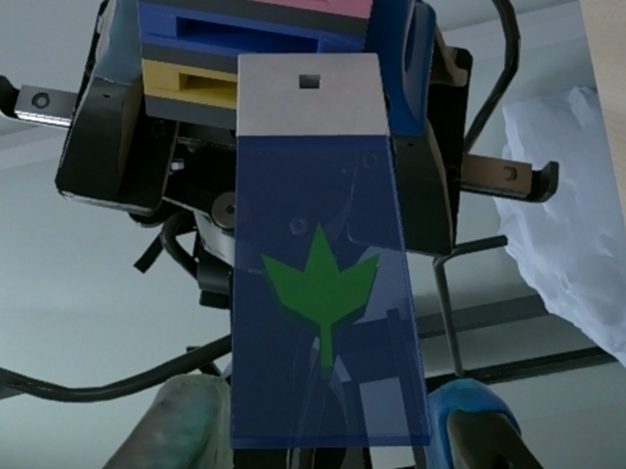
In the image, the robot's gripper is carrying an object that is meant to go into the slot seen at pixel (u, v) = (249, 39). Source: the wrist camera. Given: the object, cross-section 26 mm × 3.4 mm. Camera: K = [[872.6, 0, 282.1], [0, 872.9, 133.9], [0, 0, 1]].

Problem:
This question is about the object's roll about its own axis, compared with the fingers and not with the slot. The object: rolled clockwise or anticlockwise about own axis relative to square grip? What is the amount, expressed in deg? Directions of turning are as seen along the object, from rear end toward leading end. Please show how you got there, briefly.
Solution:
Across its leading end, its midline runs from (239, 59) to (376, 59)
Square in the fingers, that would run from (239, 61) to (376, 57)
So it's rolled about 2° clockwise
Answer: clockwise, 2 deg

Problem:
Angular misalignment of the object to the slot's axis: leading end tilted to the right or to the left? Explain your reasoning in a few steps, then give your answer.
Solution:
Leading end at (307, 59)
50 mm back along its center line: (321, 276)
If it were straight, that would be at (261, 292)
The difference has a component of 52.4 px to the right
At about 6.62 px/mm, that's 52.4 / 6.62 = 7.9 mm
Its rear end leans asin(7.9 / 50) = 9° that way, so its leading end points to the left
Answer: left

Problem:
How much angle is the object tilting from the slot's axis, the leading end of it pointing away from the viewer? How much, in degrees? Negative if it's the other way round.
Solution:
8

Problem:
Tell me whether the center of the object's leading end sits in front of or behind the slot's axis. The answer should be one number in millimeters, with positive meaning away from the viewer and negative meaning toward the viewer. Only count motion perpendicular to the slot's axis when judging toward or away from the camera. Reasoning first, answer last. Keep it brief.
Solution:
Leading end at (307, 59), slot at (249, 39)
Gap along the axis ≈ 4.3 mm
Pushed straight in, it lands at (311, 43)
Its miss has a component of 10.4 px toward the viewer
Scale that way ≈ 3.64 px/mm
Offset = 10.4 / 3.64 = 2.9 mm
Answer: -2.9

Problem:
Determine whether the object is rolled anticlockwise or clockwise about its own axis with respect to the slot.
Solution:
anticlockwise

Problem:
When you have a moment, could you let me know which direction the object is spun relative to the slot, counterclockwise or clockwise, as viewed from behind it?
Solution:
Counterclockwise
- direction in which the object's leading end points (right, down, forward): [-0.02, -0.70, 0.71]
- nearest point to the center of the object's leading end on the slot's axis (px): (245, 55)
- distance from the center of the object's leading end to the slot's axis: 12.1 mm
